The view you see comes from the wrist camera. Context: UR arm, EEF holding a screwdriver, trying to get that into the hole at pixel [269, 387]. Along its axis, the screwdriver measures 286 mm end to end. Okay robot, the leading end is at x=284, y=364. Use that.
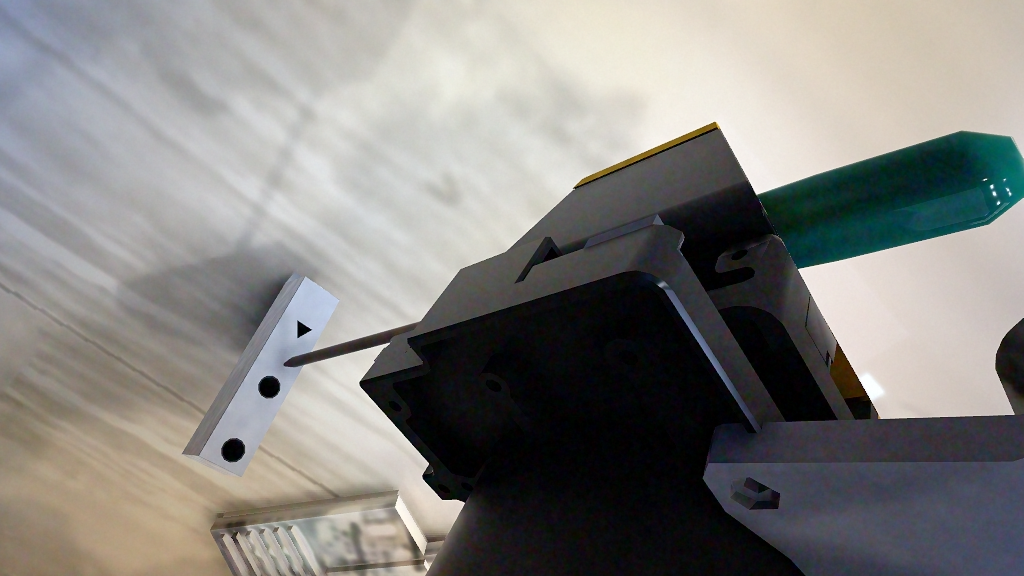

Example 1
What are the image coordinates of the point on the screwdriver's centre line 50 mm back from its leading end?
x=343, y=348
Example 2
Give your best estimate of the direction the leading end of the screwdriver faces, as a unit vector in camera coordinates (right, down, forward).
[-0.72, 0.21, 0.66]
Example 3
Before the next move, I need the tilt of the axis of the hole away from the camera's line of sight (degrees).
22 deg
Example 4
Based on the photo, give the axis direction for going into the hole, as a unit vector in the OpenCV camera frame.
[-0.66, 0.15, 0.74]
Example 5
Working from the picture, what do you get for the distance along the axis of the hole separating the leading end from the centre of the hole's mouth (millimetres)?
1.2 mm
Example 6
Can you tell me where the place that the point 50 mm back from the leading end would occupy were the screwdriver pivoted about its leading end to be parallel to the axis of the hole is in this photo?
x=334, y=356
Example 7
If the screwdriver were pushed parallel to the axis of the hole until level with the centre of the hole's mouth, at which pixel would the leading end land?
x=283, y=364
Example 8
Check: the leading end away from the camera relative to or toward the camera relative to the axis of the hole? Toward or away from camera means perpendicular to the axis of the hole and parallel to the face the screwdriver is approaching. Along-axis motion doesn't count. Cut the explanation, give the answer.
Away
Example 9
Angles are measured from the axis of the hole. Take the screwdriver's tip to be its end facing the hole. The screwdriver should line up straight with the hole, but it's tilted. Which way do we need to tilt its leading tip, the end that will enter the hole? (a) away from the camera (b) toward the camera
a
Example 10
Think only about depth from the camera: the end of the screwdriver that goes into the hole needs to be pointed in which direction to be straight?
Away from the camera
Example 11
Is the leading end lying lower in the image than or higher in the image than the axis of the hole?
Higher
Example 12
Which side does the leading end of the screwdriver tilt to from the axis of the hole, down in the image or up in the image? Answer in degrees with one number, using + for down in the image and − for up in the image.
3
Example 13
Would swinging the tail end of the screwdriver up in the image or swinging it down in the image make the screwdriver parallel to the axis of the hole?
Down
